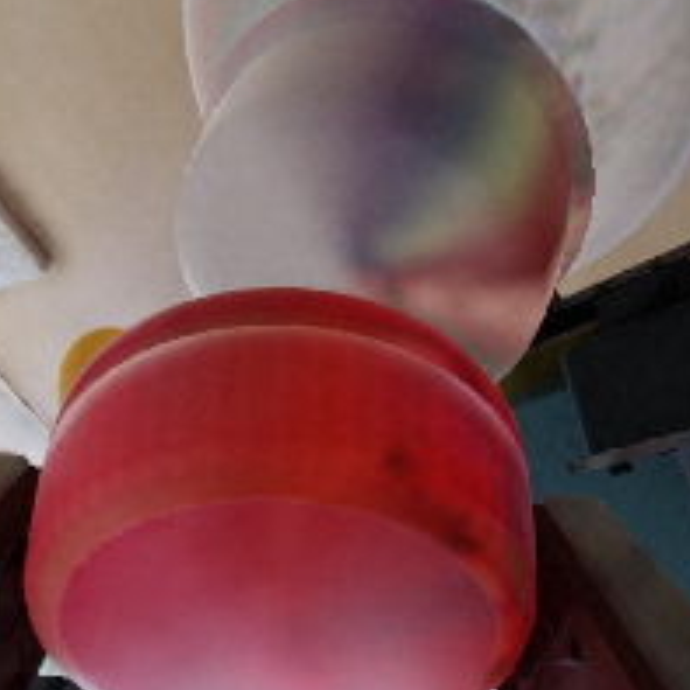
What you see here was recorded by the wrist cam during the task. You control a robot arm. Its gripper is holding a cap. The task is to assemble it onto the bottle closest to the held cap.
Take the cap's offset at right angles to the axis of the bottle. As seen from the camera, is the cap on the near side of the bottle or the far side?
far

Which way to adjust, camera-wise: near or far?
Near.

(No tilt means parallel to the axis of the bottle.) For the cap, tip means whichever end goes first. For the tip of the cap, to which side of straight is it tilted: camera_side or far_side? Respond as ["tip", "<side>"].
["tip", "far_side"]

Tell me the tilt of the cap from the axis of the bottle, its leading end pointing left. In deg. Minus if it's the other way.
+13
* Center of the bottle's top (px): (349, 287)
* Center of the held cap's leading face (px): (284, 488)
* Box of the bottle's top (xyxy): [172, 99, 541, 414]
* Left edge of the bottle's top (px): (172, 213)

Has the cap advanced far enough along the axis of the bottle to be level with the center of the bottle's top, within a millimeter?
No
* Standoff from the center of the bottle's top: 20.3 mm
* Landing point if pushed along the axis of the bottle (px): (349, 326)
